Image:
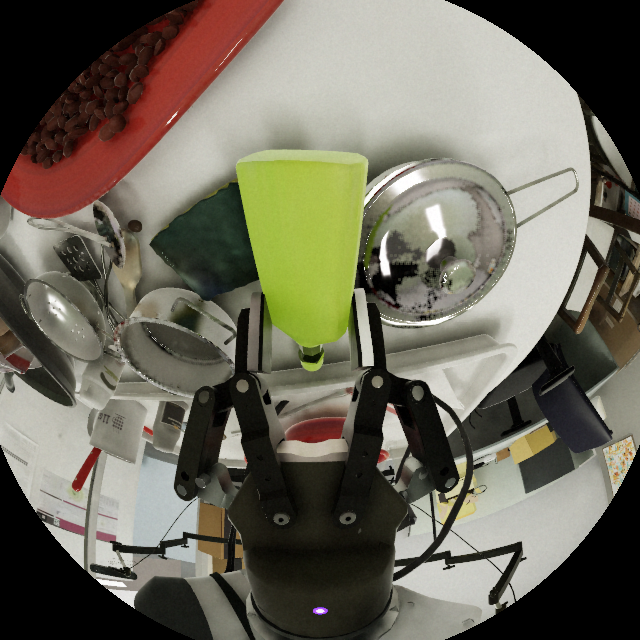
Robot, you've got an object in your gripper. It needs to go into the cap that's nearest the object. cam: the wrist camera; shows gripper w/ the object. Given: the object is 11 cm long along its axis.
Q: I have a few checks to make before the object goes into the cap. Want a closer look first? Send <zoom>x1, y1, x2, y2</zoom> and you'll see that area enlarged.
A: <zoom>230, 290, 370, 430</zoom>
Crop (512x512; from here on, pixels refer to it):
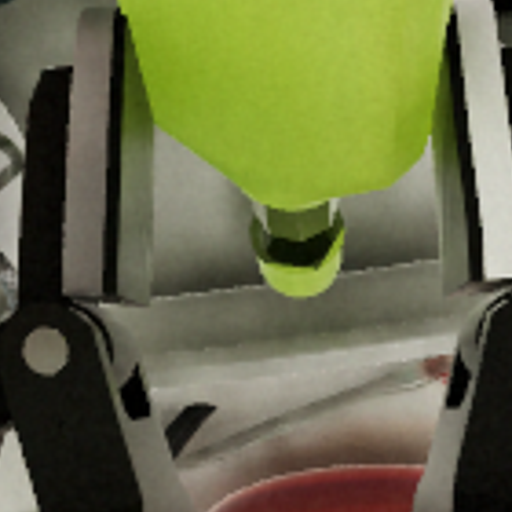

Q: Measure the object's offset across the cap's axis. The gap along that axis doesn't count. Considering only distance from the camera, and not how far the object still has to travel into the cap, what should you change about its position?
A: Move it farther from the camera

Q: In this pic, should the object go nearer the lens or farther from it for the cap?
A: Farther

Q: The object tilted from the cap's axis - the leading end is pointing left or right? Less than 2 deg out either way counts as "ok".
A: ok

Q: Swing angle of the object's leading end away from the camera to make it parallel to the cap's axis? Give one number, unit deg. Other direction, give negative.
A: 6

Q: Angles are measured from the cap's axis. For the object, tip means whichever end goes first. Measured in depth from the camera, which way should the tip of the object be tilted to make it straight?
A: Away from the camera

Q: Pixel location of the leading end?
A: [296, 204]

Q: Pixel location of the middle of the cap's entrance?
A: [297, 230]

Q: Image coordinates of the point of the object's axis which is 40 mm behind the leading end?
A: [285, 48]

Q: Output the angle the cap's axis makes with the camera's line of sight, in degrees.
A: 24 deg

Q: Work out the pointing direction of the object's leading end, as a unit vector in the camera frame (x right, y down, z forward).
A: [0.01, 0.62, 0.79]

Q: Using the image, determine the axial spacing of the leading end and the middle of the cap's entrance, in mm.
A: 29.9 mm

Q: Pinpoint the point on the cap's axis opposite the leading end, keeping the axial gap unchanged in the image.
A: [289, 161]

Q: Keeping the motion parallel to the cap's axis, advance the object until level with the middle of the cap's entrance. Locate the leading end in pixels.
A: [302, 268]
